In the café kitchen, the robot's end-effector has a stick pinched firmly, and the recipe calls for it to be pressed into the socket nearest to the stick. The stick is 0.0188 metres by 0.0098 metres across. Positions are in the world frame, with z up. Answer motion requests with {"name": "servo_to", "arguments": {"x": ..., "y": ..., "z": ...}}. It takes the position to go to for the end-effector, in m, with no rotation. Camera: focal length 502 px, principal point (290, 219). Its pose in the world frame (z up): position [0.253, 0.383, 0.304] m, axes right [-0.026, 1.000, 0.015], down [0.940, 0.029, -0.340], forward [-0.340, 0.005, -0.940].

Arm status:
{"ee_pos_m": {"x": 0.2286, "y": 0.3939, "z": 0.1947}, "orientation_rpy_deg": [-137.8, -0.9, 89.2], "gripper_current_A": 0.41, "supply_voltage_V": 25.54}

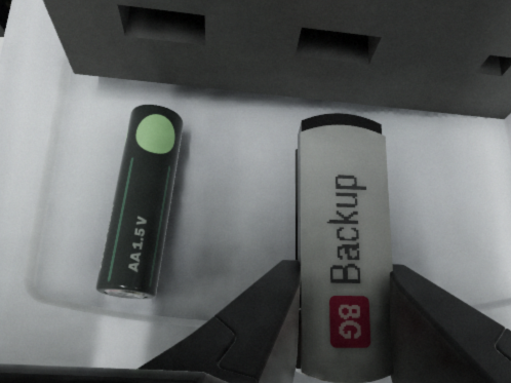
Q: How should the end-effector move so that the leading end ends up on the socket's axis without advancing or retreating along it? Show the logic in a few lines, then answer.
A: Now at {"x": 0.2286, "y": 0.3939, "z": 0.1947}
Move by {"x": 0.0000, "y": -0.0001, "z": -0.0016}
x: 0.2286 + 0.0000 = 0.2286
y: 0.3939 - 0.0001 = 0.3938
z: 0.1947 - 0.0016 = 0.1931
=> {"name": "servo_to", "arguments": {"x": 0.2286, "y": 0.3938, "z": 0.1931}}
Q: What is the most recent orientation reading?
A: [-137.8, -0.9, 89.2]
